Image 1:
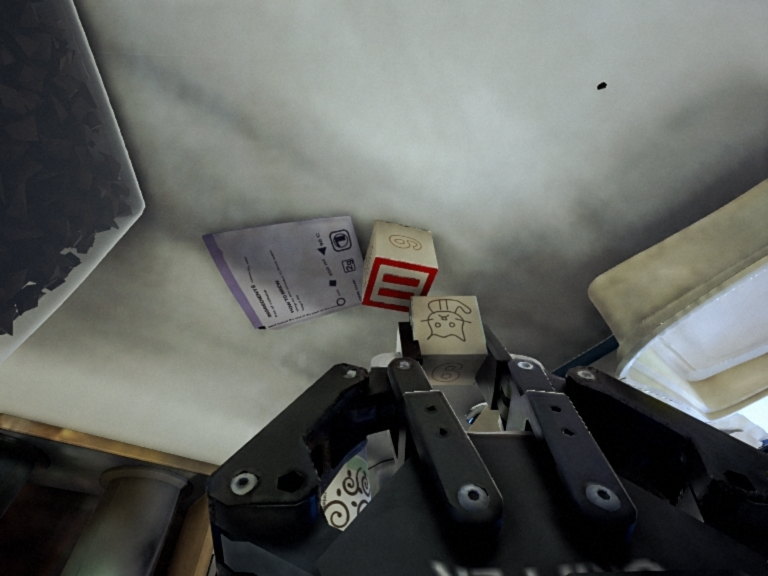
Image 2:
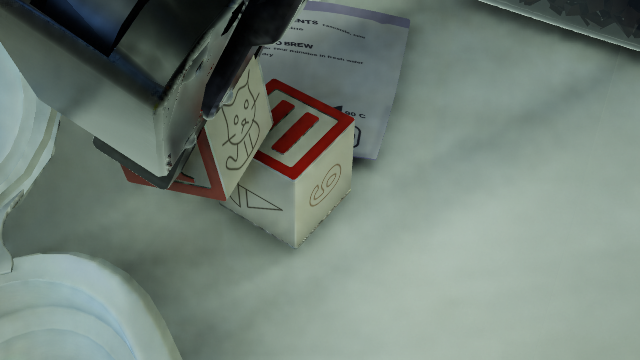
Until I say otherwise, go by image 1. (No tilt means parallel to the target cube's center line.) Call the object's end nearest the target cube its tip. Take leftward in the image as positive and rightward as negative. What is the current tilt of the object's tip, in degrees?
-2°
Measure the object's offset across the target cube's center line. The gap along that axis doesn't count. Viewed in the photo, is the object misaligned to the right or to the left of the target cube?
Right
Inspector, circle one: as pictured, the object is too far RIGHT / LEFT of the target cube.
Right
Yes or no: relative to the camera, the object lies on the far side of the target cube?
Yes
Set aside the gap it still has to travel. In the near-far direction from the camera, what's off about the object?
It's too far from the camera.
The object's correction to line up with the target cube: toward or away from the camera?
Toward
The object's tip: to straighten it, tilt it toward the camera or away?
Away, by 9°.
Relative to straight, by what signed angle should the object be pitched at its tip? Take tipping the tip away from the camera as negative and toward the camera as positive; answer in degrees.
-9°
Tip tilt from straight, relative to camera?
9° toward the camera.
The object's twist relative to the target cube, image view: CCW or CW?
CCW
